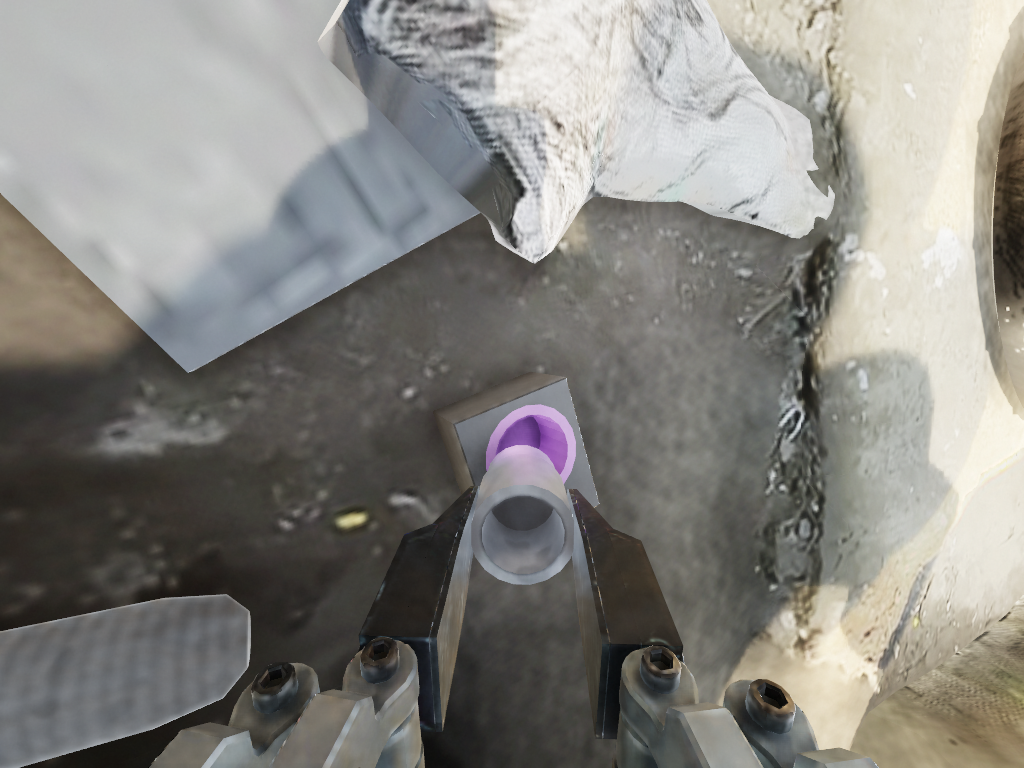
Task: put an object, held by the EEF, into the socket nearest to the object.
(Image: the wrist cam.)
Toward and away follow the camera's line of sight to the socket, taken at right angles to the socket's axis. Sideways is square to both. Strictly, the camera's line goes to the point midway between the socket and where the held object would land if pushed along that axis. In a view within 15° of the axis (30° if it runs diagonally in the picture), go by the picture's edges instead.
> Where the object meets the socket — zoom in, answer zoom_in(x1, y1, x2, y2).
zoom_in(370, 310, 660, 600)
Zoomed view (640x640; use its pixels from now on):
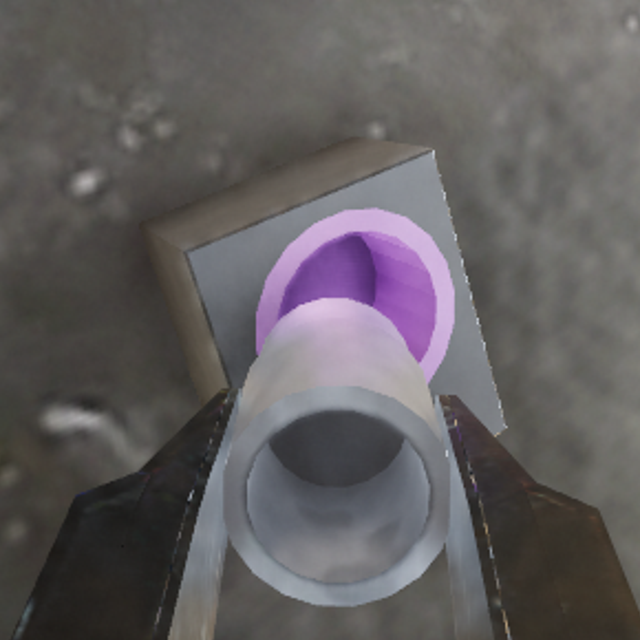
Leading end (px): (334, 372)
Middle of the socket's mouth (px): (359, 319)
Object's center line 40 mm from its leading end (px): (338, 497)
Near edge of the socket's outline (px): (291, 276)
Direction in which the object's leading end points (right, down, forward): [0.01, -0.14, 0.99]
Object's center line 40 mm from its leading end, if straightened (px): (483, 472)
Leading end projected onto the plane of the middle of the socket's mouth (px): (300, 349)
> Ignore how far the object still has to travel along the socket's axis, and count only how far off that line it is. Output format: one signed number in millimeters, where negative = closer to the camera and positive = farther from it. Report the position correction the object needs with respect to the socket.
7.1
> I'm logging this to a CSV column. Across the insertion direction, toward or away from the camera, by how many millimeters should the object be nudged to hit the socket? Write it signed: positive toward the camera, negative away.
-7.1
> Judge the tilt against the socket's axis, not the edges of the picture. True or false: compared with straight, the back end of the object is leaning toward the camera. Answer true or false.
true
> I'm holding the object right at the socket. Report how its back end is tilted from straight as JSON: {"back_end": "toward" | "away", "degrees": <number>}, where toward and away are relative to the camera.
{"back_end": "toward", "degrees": 20.4}
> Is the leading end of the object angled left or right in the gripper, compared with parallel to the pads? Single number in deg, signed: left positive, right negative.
1.3
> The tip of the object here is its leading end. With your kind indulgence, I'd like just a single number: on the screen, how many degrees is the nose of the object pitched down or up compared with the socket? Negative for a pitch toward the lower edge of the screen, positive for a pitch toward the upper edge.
+15.5°
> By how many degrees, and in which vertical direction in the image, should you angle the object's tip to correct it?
15.5° down
